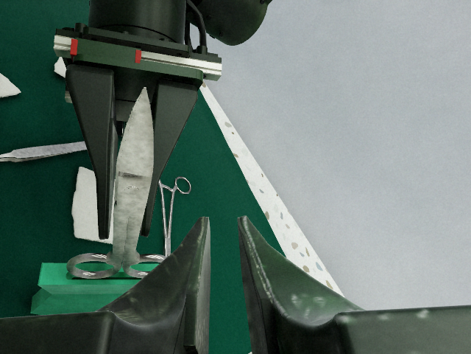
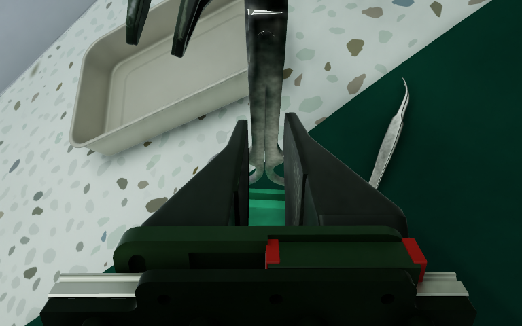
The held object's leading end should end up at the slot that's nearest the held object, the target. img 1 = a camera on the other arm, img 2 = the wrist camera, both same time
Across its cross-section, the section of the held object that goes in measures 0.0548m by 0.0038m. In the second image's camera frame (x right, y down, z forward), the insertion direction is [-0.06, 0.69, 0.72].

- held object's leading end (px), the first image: [120, 276]
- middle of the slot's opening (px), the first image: [117, 275]
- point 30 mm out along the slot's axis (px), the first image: [114, 265]
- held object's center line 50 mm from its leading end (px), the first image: [125, 236]
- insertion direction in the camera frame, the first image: [-0.26, 0.42, 0.87]
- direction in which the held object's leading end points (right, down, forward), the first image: [-0.30, 0.58, 0.76]
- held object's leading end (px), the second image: [264, 184]
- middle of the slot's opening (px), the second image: [268, 196]
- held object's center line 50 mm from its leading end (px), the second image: [264, 121]
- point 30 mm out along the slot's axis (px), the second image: [272, 155]
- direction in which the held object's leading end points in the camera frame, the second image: [0.01, 0.55, 0.84]
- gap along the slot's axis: 7.4 mm
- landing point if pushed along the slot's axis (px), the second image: [263, 194]
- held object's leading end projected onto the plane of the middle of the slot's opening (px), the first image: [120, 278]
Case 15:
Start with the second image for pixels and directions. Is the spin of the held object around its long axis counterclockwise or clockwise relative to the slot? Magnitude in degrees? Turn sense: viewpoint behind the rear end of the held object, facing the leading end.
counterclockwise, 1°
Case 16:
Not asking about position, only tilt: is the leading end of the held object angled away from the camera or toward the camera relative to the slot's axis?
away
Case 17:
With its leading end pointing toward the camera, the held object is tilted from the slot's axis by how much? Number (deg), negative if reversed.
-11
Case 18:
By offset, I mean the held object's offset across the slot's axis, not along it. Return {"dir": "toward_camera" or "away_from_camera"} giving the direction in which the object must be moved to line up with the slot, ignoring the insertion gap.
{"dir": "toward_camera"}
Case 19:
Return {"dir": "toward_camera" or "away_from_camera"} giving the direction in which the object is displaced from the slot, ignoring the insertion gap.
{"dir": "away_from_camera"}
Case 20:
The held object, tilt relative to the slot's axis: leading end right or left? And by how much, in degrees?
right, 2°
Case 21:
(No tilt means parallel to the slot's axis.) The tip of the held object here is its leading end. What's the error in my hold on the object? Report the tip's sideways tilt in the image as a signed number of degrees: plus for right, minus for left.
2°
